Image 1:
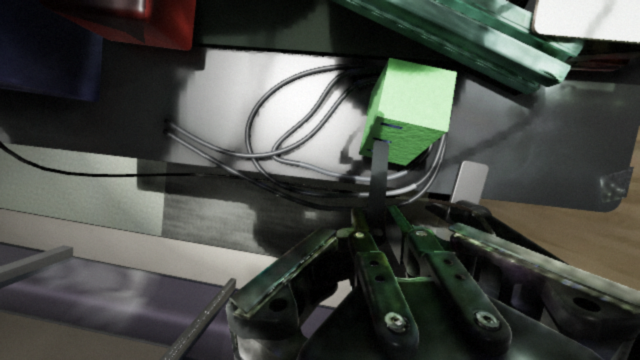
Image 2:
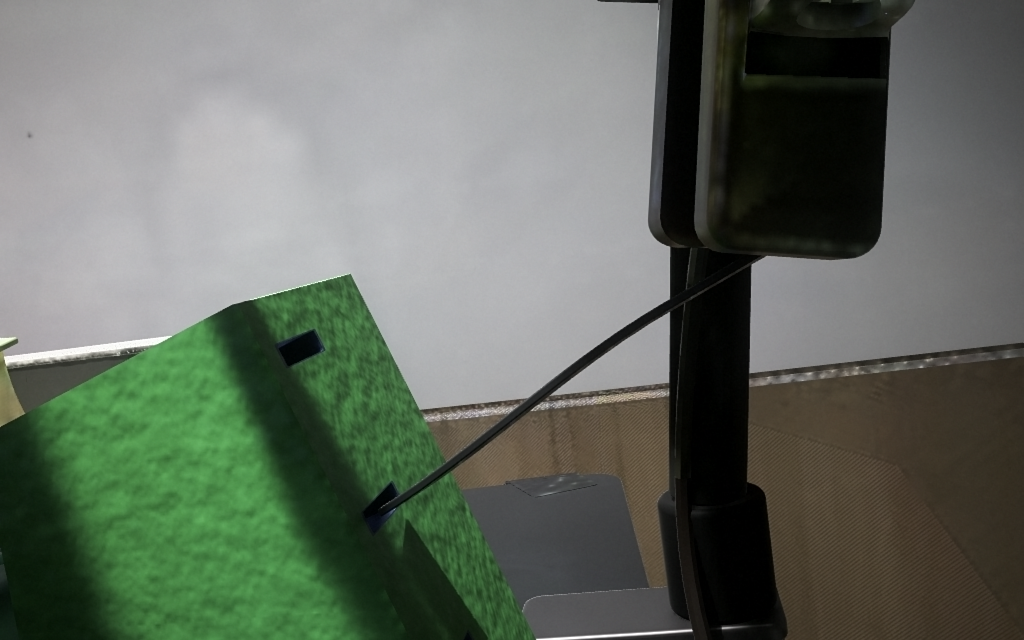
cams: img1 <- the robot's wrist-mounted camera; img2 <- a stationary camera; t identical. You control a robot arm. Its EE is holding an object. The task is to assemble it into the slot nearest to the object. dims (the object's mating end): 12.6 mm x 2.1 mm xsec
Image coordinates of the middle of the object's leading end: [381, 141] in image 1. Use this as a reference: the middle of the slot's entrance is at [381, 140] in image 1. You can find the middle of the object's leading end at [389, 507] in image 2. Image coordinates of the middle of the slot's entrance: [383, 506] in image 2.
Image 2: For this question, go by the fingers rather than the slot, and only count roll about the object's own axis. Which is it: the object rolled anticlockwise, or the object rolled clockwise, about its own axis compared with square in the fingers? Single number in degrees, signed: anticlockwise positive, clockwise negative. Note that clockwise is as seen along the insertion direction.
-11
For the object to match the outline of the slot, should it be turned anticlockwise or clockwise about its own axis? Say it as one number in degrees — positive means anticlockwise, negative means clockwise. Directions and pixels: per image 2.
8
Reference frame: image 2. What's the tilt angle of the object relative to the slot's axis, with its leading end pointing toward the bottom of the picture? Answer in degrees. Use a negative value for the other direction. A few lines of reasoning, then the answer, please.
Leading end at [389, 507]
50 mm back along its center line: [671, 317]
If it were straight, that would be at [699, 366]
The difference has a component of 57.5 px toward the top of the picture
At about 7.21 px/mm, that's 57.5 / 7.21 = 8.0 mm
Its rear end leans asin(8.0 / 50) = 9° that way, so its leading end points toward the bottom of the picture
=> 9
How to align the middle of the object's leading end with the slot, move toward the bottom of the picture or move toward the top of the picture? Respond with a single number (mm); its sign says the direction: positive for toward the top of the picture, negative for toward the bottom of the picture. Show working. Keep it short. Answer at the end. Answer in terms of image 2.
Leading end at [389, 507], slot at [383, 506]
Gap along the axis ≈ 0.9 mm
Pushed straight in, it lands at [384, 509]
Its miss has a component of 3.0 px toward the bottom of the picture
Scale that way ≈ 6.78 px/mm
Offset = 3.0 / 6.78 = 0.4 mm
=> 0.4
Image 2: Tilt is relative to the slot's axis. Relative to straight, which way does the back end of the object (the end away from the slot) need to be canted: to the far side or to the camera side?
Camera side
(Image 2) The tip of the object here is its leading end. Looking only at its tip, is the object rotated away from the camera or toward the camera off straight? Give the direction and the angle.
Toward the camera, 2°
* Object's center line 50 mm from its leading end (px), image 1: [375, 201]
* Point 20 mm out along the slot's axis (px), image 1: [376, 163]
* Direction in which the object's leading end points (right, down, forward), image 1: [0.17, -0.92, 0.36]
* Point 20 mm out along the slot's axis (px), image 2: [501, 453]
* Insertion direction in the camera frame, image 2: [-0.88, 0.43, 0.21]
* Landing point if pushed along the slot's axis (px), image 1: [381, 140]
